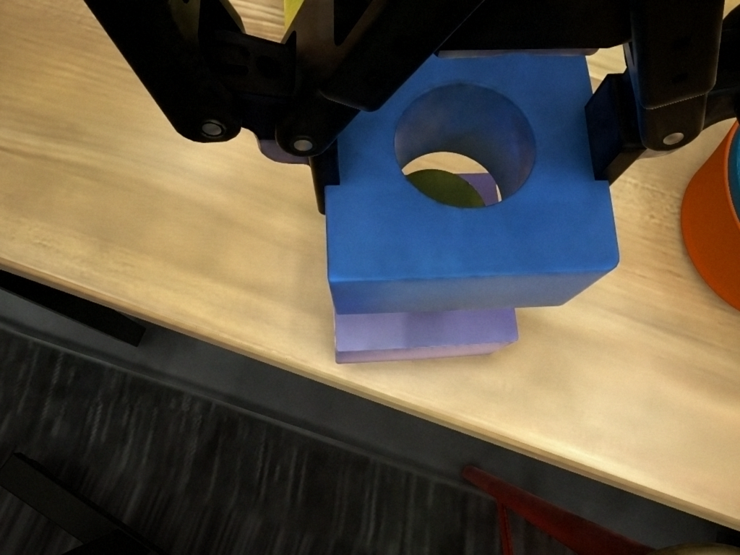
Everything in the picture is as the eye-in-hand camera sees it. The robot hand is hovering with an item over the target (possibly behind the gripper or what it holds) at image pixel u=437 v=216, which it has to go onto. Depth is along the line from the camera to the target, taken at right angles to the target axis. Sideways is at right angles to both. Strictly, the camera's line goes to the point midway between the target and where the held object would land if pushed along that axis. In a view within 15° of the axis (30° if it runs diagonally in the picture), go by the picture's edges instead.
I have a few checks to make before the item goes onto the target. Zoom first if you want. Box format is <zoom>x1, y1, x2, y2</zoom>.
<zoom>330, 80, 650, 400</zoom>
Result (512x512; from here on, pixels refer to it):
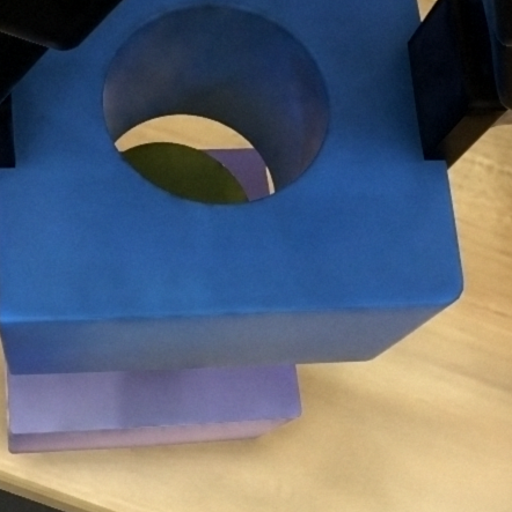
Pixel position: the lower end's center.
[182, 194]
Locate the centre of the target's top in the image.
[171, 218]
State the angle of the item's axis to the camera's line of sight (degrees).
26
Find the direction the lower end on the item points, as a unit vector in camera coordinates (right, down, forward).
[-0.01, 0.28, 0.96]
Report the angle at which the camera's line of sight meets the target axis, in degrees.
26
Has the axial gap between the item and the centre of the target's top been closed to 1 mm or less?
No
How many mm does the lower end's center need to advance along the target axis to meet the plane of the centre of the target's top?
9 mm
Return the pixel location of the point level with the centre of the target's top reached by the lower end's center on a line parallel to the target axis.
[173, 211]
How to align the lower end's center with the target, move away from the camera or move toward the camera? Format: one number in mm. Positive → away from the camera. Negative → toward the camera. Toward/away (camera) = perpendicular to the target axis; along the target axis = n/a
-2
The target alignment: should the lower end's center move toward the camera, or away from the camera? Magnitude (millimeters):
2 mm toward
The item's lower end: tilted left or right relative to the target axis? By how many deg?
3 degrees right
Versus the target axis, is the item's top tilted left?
Yes
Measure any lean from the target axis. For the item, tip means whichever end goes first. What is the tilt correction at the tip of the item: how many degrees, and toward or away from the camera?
2° toward the camera
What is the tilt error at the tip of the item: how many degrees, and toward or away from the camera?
2° away from the camera
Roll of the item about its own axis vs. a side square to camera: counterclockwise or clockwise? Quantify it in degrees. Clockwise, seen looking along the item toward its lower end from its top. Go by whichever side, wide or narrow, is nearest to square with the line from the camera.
22 degrees counterclockwise
